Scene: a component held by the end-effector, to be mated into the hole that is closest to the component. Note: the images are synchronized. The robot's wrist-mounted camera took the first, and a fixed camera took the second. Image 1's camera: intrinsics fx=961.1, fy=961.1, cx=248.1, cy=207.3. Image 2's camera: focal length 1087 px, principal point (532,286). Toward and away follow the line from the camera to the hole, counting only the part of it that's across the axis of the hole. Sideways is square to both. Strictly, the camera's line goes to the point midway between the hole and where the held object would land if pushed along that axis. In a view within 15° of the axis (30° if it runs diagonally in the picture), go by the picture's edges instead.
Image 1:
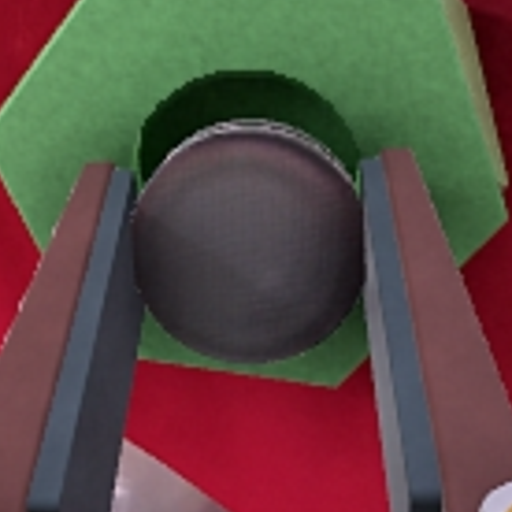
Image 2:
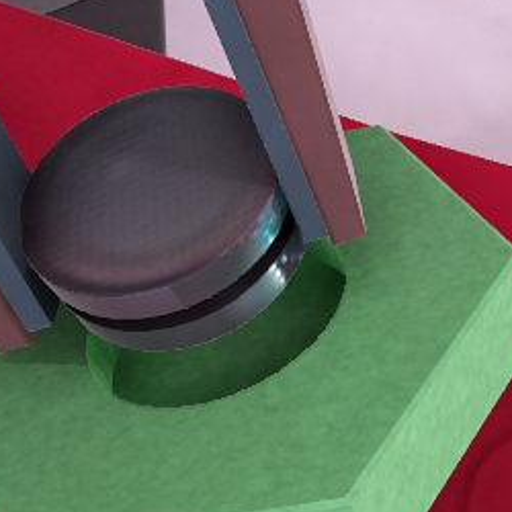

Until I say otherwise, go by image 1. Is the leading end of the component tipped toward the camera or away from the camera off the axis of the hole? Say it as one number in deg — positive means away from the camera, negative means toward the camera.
13

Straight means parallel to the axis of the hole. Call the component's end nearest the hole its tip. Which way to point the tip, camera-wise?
Toward the camera.

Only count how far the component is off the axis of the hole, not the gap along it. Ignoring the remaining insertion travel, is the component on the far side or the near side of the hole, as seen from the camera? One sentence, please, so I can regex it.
It is on the far side.

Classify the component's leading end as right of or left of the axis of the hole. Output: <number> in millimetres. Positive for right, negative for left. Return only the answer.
1.7

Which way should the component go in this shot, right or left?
It should go left.
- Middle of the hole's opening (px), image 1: (245,180)
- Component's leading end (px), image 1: (252,229)
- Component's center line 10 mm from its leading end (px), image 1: (249,246)
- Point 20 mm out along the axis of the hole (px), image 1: (239,239)
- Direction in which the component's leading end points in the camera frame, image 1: [0.04, -0.21, 0.98]
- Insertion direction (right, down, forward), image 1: [0.04, -0.42, 0.91]
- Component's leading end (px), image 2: (188,244)
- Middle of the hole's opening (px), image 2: (216,303)
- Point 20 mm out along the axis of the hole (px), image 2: (153,186)
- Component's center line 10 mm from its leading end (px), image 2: (157,197)
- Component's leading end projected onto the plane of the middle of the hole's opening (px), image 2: (208,281)
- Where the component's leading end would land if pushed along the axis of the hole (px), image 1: (253,210)

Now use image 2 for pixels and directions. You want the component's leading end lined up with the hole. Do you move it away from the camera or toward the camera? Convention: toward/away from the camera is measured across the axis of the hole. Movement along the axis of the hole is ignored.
Toward

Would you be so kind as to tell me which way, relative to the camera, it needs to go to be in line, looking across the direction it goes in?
Toward the camera
